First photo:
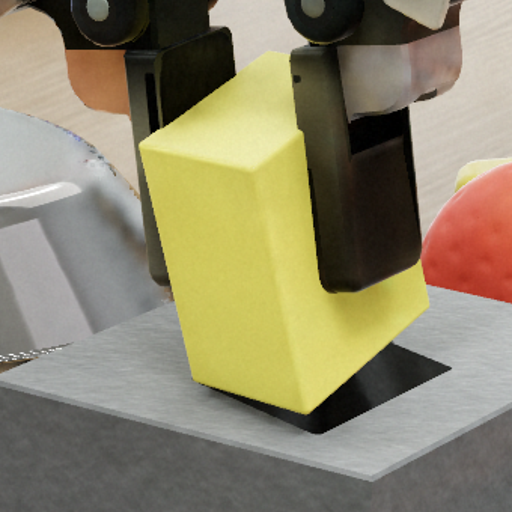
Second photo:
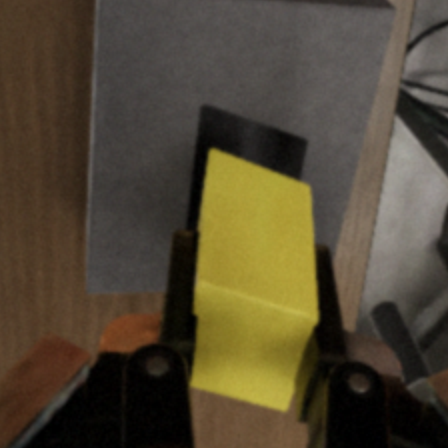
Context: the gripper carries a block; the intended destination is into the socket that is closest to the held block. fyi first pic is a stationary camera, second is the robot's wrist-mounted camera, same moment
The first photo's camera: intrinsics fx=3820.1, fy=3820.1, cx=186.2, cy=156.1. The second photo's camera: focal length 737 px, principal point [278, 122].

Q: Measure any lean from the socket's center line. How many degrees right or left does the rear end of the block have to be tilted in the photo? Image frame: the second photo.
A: 13° right.
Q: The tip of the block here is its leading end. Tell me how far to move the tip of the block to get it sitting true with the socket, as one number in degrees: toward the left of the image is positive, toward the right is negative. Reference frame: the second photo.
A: 13°
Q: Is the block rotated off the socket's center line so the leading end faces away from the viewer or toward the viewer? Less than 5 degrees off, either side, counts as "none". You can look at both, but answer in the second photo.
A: toward
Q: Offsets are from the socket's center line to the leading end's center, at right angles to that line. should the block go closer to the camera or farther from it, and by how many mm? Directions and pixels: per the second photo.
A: closer to the camera, 5 mm
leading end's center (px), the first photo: [313, 345]
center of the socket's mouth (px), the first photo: [323, 373]
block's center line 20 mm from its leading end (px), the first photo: [287, 228]
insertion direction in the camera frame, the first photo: [-0.04, 0.96, 0.26]
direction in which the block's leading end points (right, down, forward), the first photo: [0.21, 0.92, 0.32]
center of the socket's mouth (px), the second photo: [245, 189]
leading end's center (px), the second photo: [250, 218]
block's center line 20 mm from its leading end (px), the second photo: [248, 280]
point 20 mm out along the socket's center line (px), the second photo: [259, 236]
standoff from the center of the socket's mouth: 6 mm
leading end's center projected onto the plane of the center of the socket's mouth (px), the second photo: [246, 204]
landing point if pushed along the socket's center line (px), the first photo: [311, 382]
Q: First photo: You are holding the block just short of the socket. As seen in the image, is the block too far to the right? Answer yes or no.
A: No
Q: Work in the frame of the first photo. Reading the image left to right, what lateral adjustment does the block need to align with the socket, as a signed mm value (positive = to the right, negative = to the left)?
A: +2 mm
